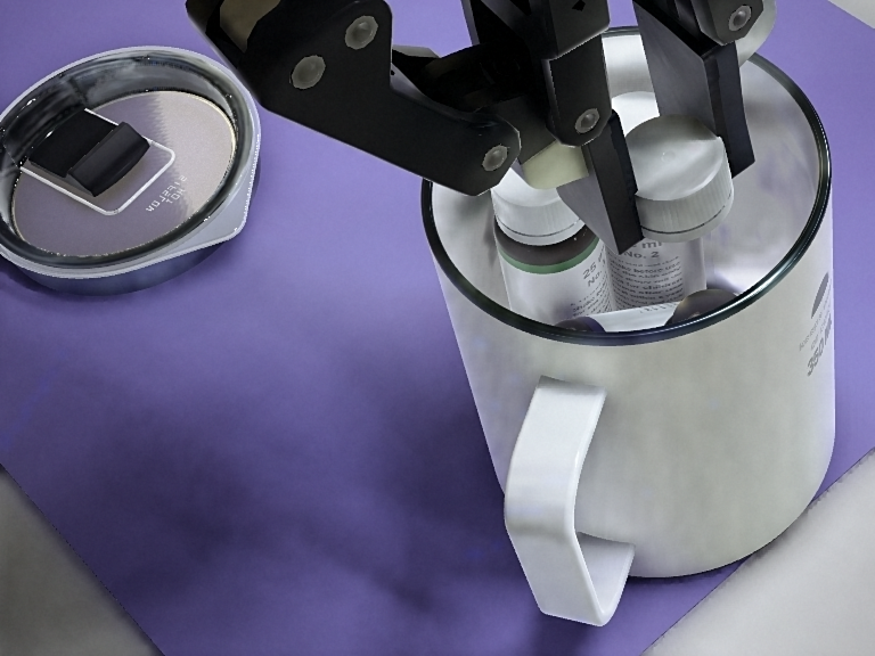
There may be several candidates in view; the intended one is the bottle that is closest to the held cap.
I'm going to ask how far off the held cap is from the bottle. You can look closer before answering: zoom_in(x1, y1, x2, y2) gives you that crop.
zoom_in(540, 70, 830, 360)
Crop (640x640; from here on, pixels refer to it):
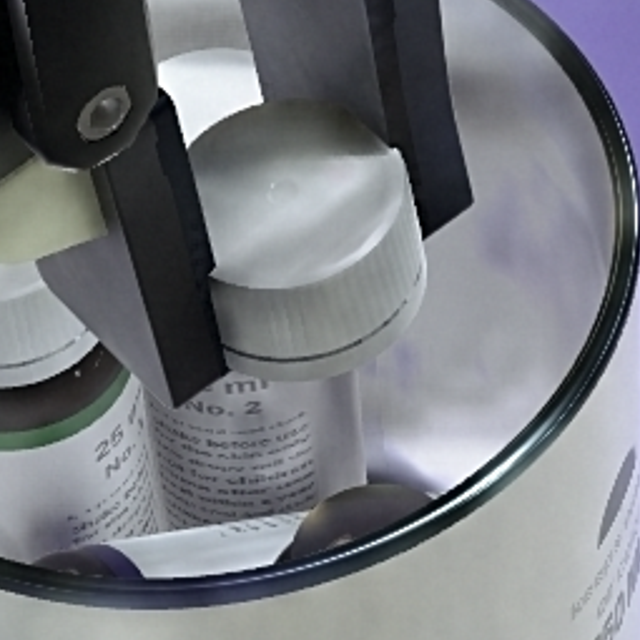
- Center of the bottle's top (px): [376, 552]
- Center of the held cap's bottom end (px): [303, 285]
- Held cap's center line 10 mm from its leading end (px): [288, 215]
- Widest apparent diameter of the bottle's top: 170 px
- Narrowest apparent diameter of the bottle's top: 136 px
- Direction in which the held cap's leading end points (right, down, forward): [0.24, 0.55, 0.80]
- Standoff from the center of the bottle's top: 32.8 mm
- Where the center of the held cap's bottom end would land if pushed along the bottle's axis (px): [329, 506]
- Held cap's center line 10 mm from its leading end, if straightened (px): [295, 211]
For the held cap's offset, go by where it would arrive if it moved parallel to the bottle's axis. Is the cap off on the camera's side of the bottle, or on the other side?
the other side
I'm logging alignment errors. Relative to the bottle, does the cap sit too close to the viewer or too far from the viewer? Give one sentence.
It sits too far from the viewer.
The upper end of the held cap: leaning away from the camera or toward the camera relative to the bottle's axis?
Toward
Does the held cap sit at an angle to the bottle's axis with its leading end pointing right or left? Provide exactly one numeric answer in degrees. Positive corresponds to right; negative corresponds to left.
3.6
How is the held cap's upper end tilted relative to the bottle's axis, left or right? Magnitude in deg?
Left, 3.6°
